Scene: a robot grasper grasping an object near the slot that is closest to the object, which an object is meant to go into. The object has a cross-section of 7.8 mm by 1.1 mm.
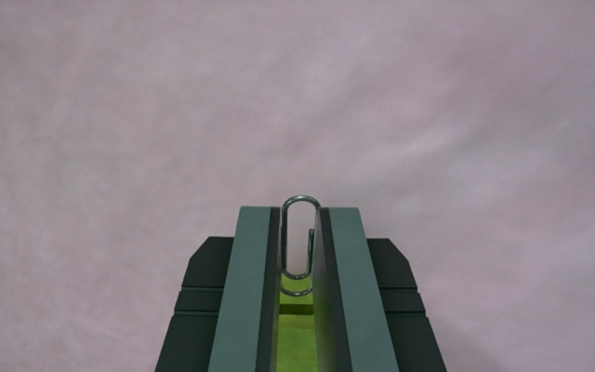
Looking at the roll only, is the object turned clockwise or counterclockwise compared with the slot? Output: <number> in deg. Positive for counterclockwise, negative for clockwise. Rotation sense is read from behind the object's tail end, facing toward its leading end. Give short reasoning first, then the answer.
Across its leading end, its midline runs from (281, 295) to (309, 296)
Matched to the slot, that would run from (281, 293) to (309, 297)
So it's rolled about 9° counterclockwise
So: 9

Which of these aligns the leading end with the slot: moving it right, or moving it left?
Left

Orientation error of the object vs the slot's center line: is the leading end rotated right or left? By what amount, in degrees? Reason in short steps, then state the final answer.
Leading end at (295, 295)
20 mm back along its center line: (298, 230)
If it were straight, that would be at (273, 231)
The difference has a component of 23.4 px right
At about 5.52 px/mm, that's 23.4 / 5.52 = 4.2 mm
Its tail end leans asin(4.2 / 20) = 12° that way, so its leading end points left
So: 12° left

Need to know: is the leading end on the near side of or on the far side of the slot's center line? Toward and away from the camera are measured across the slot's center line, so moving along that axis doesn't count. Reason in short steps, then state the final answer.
Leading end at (295, 295), slot at (295, 309)
Gap along the axis ≈ 9.3 mm
Pushed straight in, it lands at (303, 319)
Its miss has a component of 12.6 px to the near side
Scale that way ≈ 3.74 px/mm
Offset = 12.6 / 3.74 = 3.4 mm
So: Near side

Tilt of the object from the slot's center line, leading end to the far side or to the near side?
Far side
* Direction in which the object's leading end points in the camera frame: [-0.03, 0.77, 0.64]
